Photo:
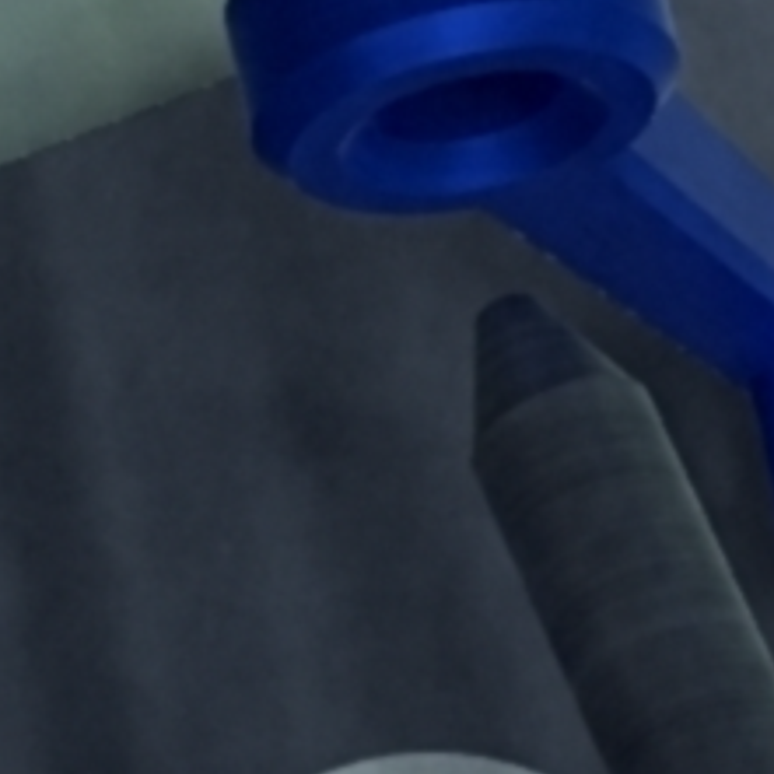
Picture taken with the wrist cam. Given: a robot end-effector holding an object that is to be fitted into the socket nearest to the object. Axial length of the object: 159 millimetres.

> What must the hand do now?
Swing the object's rear end 10.7 degrees to the left and 9.7 degrees away from the viewer, pivoting on its leading end. Shift the object 1 mm to the right and 2 mm away from the viewer. Then push it straight in.
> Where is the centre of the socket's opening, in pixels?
[474, 135]
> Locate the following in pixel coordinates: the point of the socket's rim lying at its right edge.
[601, 108]
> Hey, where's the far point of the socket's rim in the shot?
[485, 184]
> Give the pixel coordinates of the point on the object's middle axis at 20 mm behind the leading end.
[626, 578]
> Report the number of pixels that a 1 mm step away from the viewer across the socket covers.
6.4
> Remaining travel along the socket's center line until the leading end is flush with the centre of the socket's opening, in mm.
12 mm
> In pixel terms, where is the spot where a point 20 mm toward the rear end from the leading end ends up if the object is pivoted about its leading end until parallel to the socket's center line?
[572, 613]
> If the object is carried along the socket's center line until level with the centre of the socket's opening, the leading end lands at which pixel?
[462, 127]
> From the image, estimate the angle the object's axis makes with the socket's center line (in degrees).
14.4
